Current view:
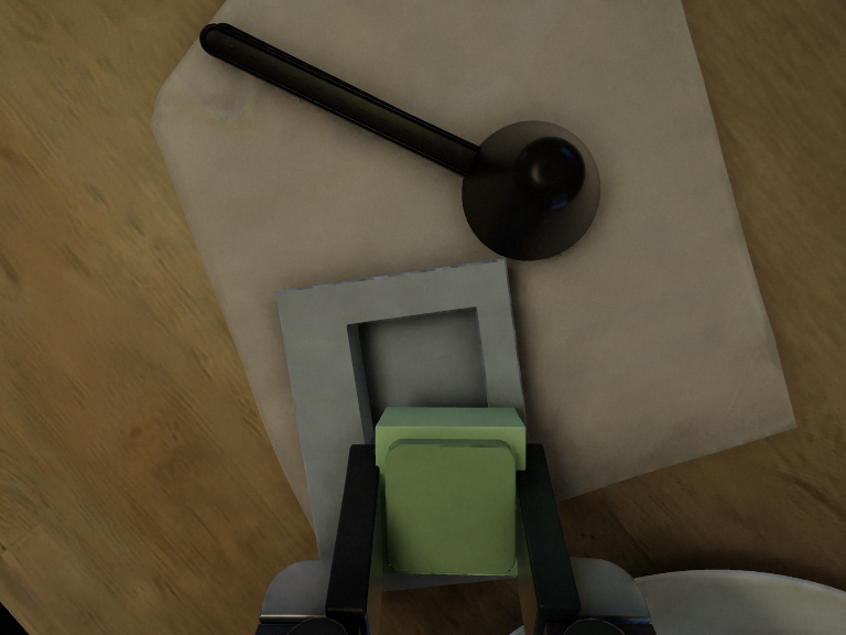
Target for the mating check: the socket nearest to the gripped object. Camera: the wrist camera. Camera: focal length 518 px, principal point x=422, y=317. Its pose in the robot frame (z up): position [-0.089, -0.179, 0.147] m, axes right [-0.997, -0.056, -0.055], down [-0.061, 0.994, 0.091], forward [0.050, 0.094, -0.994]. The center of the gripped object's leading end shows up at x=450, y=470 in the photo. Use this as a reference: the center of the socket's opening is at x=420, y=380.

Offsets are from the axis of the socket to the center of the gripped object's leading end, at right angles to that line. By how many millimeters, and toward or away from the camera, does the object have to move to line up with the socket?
20.9 mm toward the camera.
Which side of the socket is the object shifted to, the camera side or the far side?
The far side, 20.9 mm.
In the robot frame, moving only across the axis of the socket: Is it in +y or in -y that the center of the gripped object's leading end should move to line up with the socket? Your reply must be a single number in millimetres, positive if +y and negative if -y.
-21.4
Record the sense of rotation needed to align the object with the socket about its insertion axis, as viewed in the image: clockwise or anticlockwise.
anticlockwise
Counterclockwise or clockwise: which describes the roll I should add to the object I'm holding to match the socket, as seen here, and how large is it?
Counterclockwise, 8°.
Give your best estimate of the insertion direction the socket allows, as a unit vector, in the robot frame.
[0.00, 0.00, -1.00]
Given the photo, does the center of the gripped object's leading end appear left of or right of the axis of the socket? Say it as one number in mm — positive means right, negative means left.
9.9
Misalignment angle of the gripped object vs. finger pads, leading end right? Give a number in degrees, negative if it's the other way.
1
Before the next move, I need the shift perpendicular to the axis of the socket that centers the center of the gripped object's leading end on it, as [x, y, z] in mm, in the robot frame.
[8.9, -21.4, 0.0]
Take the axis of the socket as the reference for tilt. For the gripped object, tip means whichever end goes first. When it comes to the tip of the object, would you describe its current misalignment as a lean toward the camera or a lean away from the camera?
Away
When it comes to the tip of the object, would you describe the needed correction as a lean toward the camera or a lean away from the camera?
Toward
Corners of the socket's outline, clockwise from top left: x=346, y=324, x=476, y=306, x=494, y=436, x=365, y=451
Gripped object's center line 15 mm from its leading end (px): x=450, y=493
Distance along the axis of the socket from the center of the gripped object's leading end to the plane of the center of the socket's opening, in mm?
Unclear when looking along the axis: probably 0 to 8 mm. A side view would settle it.
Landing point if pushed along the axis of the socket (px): x=450, y=464
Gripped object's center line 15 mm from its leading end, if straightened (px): x=449, y=497
